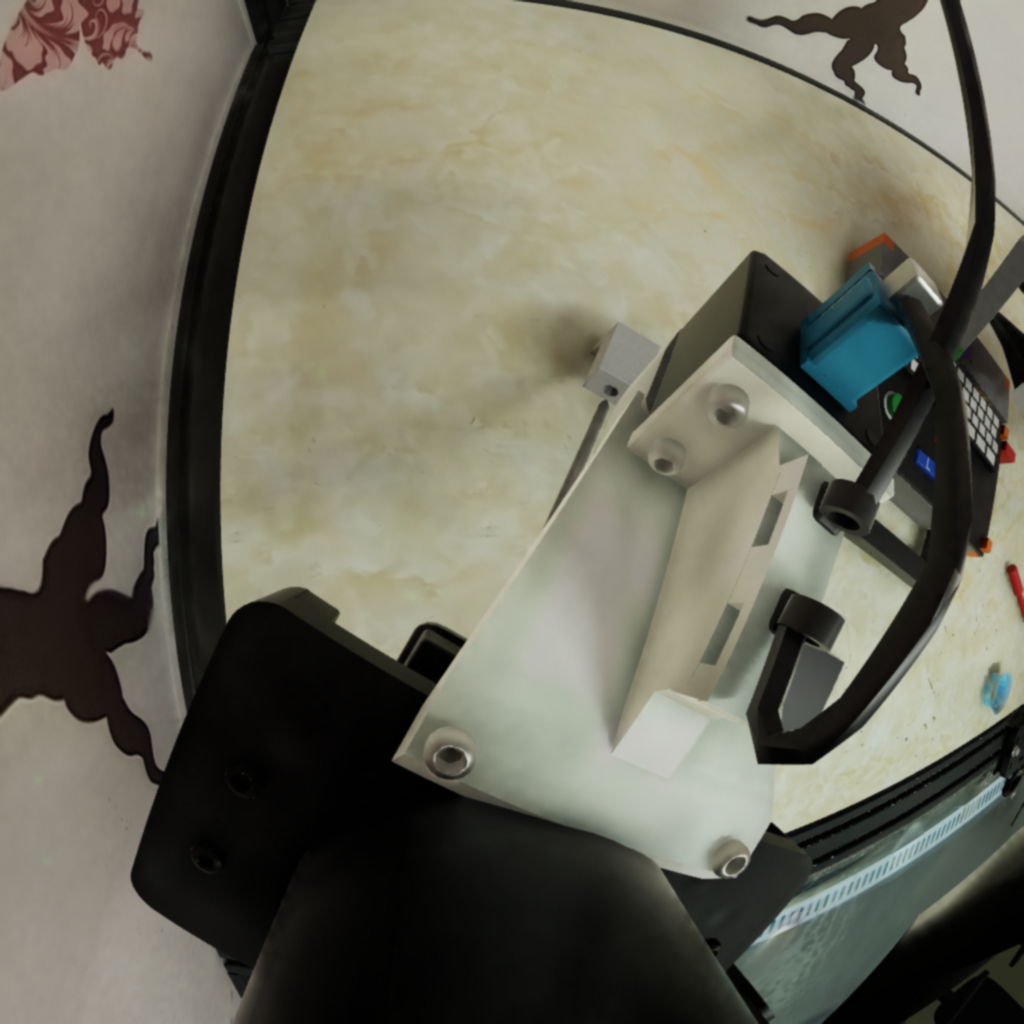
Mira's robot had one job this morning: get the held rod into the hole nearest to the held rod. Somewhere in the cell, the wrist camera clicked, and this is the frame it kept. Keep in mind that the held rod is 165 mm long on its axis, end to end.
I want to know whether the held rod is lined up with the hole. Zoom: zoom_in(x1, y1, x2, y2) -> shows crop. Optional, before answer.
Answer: zoom_in(560, 370, 660, 470)
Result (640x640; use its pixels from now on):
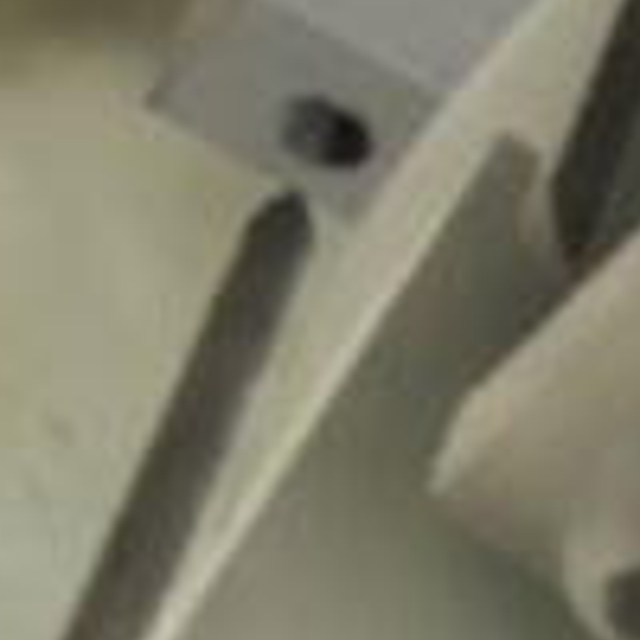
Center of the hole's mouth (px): (319, 133)
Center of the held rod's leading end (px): (295, 199)
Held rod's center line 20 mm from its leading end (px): (226, 360)
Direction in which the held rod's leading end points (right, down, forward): [0.38, -0.73, 0.56]
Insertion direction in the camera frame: [0.39, -0.87, 0.31]
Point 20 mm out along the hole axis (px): (238, 337)
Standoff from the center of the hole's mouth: 5.0 mm
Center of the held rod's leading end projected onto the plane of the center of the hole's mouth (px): (315, 149)
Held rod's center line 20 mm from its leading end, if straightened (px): (212, 406)

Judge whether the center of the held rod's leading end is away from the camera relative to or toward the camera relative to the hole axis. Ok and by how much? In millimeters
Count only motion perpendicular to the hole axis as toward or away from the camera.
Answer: Away, 2.3 mm

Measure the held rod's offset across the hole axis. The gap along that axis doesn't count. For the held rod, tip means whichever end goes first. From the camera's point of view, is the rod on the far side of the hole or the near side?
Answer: The far side

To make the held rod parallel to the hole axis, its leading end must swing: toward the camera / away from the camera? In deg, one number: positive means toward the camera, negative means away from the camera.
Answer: 16

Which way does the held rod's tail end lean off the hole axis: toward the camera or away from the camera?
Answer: Toward
